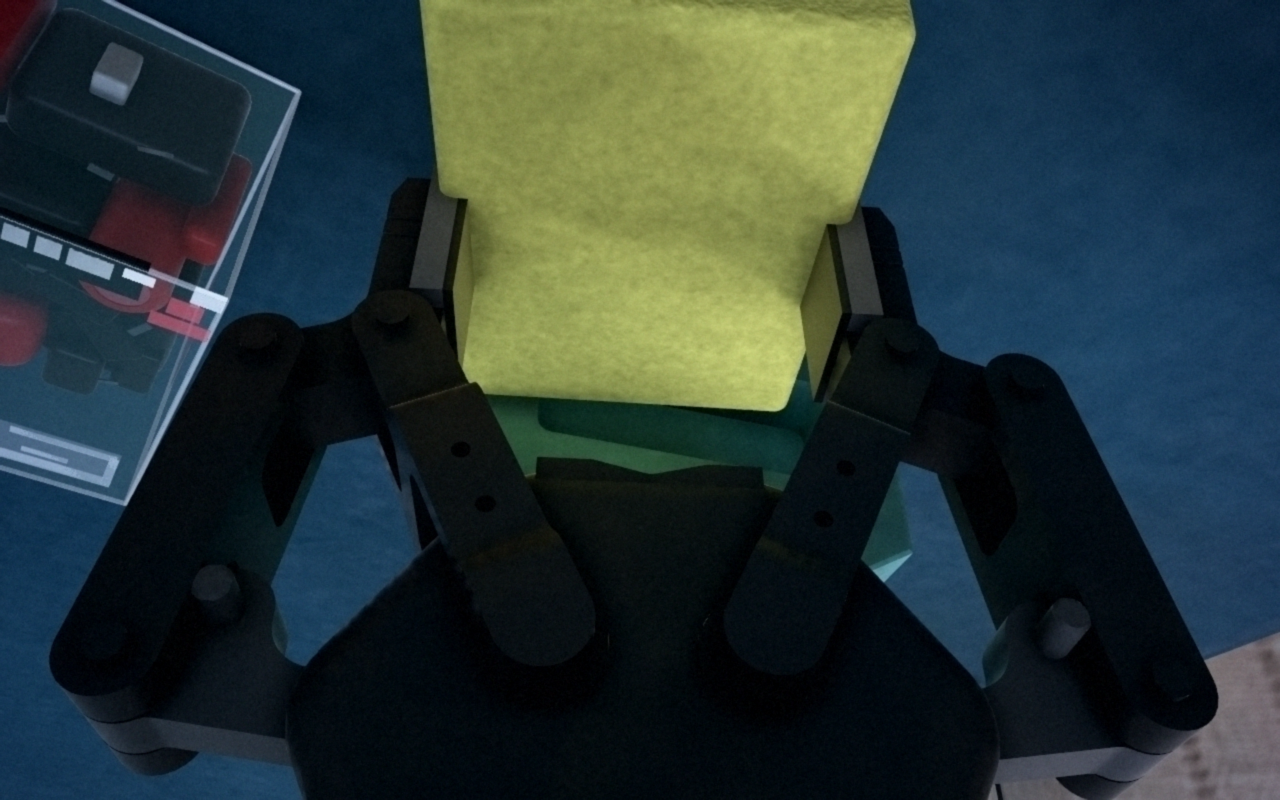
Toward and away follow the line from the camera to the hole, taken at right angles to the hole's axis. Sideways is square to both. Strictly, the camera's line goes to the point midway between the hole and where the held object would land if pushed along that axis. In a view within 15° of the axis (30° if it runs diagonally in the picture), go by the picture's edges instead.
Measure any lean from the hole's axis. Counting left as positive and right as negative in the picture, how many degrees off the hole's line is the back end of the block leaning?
10°

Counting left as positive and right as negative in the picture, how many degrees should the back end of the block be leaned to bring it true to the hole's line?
-10°

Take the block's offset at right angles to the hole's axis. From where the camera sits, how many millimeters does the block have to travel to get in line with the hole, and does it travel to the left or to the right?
18.9 mm, to the right

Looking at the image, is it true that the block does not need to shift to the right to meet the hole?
No

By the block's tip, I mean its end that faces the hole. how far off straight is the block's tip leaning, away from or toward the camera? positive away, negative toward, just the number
+8°

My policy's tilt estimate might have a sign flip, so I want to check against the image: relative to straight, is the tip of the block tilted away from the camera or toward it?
The tip is tilted away from the camera.
